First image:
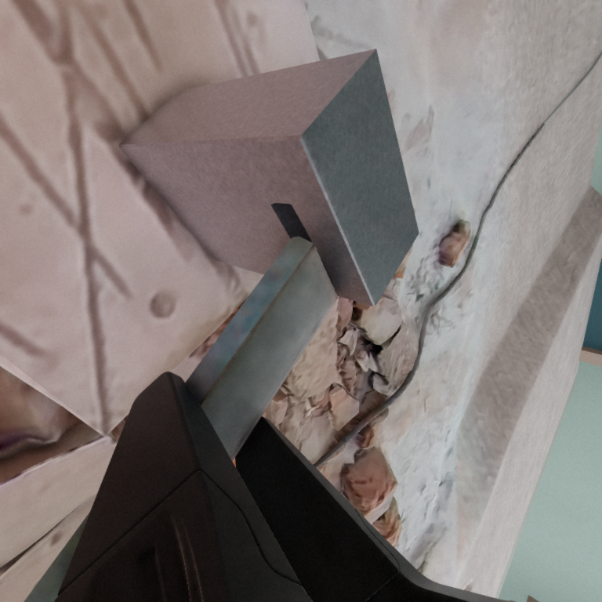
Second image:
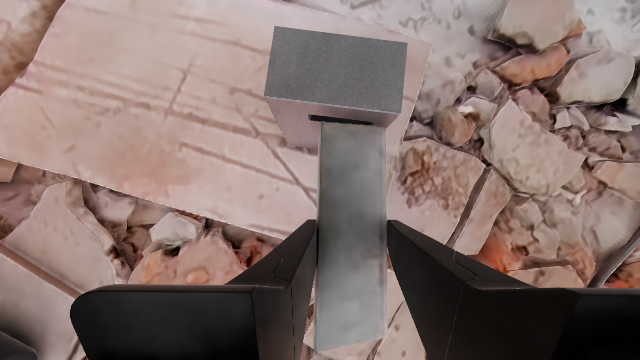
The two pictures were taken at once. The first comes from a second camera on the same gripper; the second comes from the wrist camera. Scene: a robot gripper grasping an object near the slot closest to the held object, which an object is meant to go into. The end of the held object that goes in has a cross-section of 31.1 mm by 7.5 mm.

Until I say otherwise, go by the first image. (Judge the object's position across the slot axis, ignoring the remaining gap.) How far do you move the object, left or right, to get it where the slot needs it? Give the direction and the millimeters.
7 mm left
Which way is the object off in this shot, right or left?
It's off to the right.
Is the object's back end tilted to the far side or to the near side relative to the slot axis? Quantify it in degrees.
far side, 9°
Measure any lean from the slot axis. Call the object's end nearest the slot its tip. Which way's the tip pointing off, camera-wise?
Toward the camera.
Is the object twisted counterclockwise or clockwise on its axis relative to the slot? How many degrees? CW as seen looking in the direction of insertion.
clockwise, 14°
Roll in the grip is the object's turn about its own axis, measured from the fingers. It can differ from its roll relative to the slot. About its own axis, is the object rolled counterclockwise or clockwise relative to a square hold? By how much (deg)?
clockwise, 15°
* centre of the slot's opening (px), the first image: (304, 246)
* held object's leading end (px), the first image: (318, 268)
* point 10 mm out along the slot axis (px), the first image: (285, 273)
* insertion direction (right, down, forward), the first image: [0.54, -0.77, 0.34]
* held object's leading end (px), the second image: (352, 124)
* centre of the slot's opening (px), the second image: (341, 121)
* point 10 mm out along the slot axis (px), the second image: (338, 141)
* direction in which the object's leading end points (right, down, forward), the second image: [0.01, -1.00, 0.00]
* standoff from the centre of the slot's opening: 3 mm
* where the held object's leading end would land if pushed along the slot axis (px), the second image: (352, 118)
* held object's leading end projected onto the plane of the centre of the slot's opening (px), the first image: (324, 260)
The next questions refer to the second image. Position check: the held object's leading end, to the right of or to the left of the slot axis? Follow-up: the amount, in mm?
right, 5 mm
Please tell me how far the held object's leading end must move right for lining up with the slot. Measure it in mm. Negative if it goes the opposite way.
-5
